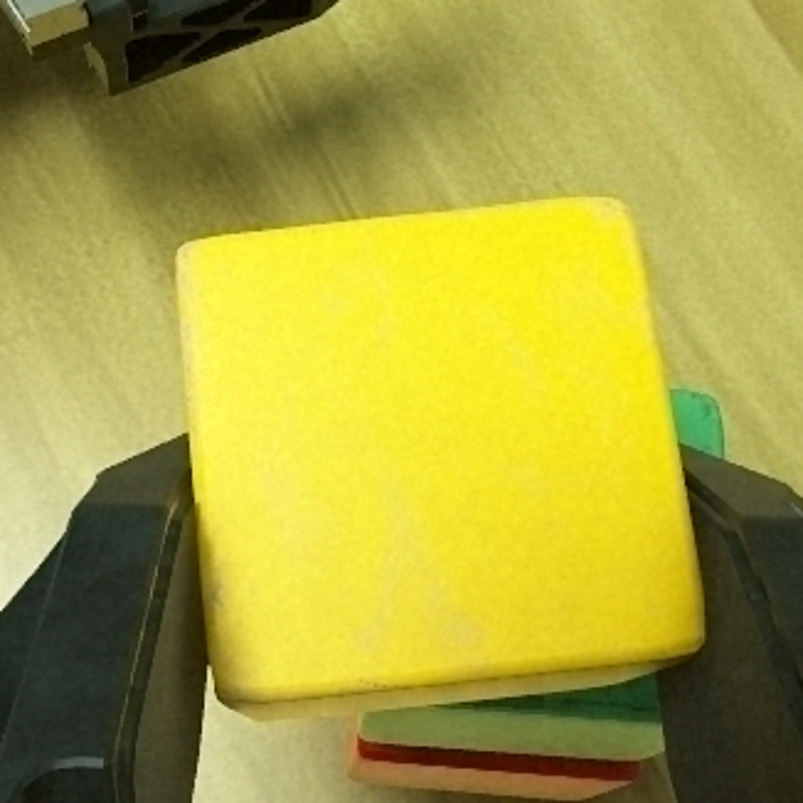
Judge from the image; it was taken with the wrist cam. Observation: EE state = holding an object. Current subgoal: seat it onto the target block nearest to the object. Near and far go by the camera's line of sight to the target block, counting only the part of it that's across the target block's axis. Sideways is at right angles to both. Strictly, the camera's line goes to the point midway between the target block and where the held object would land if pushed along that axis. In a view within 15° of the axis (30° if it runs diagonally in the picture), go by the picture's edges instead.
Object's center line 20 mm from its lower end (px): [419, 487]
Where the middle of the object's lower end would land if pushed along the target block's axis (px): [408, 532]
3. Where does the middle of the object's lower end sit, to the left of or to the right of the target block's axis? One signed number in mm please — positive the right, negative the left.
-15.2
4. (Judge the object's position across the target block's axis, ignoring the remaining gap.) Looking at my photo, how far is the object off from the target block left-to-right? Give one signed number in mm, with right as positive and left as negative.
-15.2 mm
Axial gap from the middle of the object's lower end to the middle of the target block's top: 2.8 mm
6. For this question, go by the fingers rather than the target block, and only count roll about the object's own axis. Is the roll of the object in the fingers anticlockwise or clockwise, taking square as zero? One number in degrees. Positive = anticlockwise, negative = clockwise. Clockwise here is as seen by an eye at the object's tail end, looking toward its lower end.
+8
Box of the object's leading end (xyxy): [218, 337, 617, 725]
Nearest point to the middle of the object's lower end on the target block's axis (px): [561, 531]
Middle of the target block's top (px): [557, 538]
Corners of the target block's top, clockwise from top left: [390, 365], [726, 387], [740, 728], [372, 702]
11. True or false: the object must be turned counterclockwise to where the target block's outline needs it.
False
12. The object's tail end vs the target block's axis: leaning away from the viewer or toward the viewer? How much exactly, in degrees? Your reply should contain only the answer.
6° toward
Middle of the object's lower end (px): [410, 525]
